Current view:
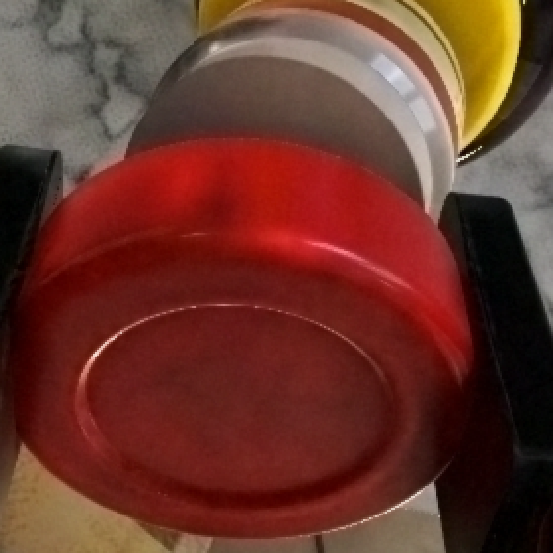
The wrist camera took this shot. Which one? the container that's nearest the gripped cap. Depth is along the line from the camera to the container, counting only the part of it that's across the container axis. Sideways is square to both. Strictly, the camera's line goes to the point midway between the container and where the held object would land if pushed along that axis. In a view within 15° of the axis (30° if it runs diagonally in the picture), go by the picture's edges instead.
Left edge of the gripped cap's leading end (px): (35, 238)
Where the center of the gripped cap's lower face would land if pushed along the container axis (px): (296, 209)
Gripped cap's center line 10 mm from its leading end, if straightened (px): (217, 353)
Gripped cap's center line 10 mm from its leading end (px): (237, 385)
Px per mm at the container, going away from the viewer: 7.2
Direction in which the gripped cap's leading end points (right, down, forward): [0.05, -0.61, 0.79]
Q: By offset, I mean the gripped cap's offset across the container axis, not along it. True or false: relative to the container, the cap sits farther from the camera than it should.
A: False
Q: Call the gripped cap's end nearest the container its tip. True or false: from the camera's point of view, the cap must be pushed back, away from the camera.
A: True
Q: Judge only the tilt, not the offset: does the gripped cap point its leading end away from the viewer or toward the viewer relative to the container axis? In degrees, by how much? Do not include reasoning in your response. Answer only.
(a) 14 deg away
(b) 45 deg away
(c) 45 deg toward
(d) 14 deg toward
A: d
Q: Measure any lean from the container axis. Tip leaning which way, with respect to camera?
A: Toward the camera.
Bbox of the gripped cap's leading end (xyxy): [29, 136, 461, 436]
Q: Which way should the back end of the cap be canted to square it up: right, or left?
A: It should be canted left.
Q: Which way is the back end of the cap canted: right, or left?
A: It's canted right.
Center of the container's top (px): (266, 207)
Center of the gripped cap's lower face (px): (243, 305)
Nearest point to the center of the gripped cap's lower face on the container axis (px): (207, 301)
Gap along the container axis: 27.4 mm
